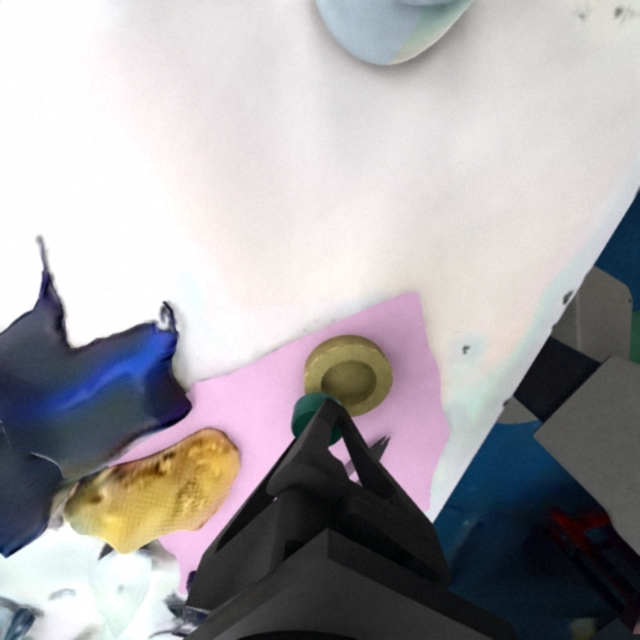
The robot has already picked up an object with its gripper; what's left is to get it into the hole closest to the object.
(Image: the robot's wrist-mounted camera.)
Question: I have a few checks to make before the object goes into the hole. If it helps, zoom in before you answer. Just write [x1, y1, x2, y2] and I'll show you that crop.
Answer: [220, 300, 410, 490]
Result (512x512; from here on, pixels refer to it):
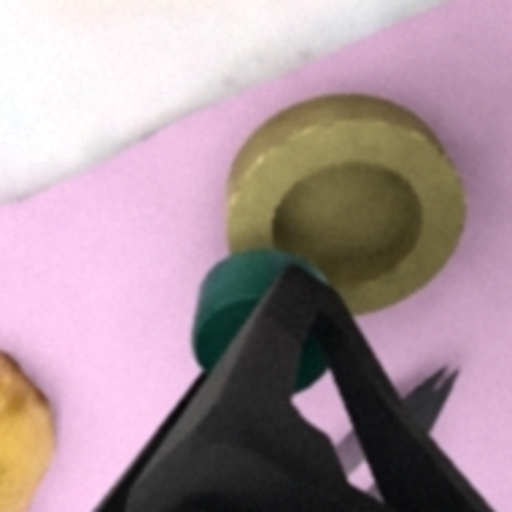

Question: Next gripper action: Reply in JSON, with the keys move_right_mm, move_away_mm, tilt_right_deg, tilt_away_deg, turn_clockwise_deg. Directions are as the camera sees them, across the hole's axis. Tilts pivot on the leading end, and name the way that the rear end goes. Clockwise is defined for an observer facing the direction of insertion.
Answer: {"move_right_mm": 23.5, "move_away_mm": -15.0, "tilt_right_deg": 6, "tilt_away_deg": 1, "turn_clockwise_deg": 0}
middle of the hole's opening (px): [347, 226]
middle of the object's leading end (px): [265, 303]
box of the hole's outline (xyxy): [271, 161, 422, 286]
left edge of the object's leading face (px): [198, 311]
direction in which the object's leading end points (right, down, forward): [0.03, -0.41, 0.91]
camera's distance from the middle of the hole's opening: 18.3 cm
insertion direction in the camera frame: [-0.08, -0.41, 0.91]
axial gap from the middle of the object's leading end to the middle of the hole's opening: 4.7 mm
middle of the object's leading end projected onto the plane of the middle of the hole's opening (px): [264, 290]
